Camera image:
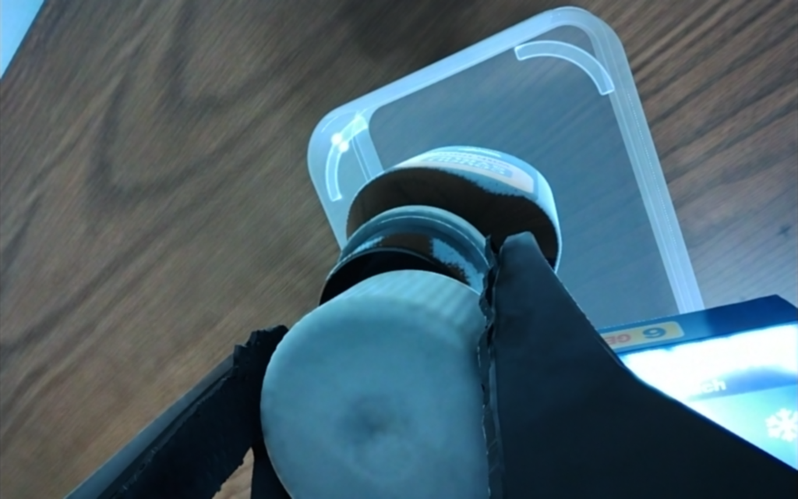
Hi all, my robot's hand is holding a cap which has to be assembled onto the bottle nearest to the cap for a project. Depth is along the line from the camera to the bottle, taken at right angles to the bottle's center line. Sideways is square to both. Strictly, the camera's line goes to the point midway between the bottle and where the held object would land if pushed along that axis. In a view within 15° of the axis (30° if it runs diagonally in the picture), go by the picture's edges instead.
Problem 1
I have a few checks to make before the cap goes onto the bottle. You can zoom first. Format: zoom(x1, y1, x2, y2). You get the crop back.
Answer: zoom(200, 49, 650, 499)
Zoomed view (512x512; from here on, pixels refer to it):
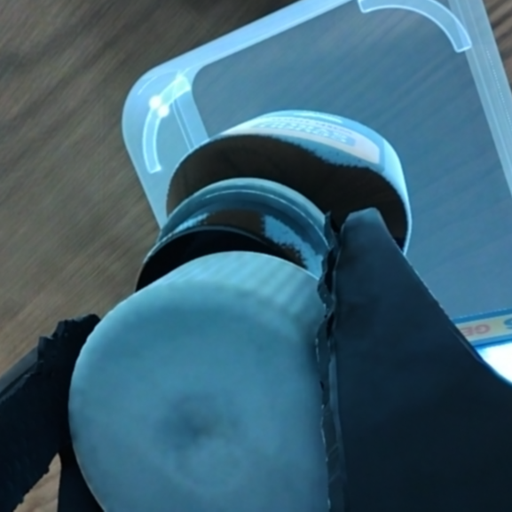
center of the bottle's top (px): (219, 318)
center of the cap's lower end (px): (244, 377)
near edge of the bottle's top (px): (261, 237)
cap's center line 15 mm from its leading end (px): (203, 437)
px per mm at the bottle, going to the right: 7.7
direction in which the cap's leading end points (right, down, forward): [0.29, -0.13, 0.95]
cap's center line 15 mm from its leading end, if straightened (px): (209, 458)
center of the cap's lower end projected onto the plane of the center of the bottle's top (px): (256, 350)

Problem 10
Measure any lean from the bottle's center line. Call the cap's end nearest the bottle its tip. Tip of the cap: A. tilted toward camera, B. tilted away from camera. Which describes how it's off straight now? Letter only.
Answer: B

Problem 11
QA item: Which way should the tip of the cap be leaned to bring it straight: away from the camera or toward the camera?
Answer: The tip should be leaned 6° toward the camera.

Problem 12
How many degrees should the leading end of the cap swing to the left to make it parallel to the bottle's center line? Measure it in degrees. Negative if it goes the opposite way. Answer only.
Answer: 5

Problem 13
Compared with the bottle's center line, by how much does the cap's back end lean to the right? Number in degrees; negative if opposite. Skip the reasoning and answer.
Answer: -5

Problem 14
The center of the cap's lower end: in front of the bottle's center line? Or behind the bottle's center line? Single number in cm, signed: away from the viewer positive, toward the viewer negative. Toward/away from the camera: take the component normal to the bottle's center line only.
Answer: 0.1

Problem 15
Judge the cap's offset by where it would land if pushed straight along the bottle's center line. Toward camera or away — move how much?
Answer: 1 mm toward the camera.
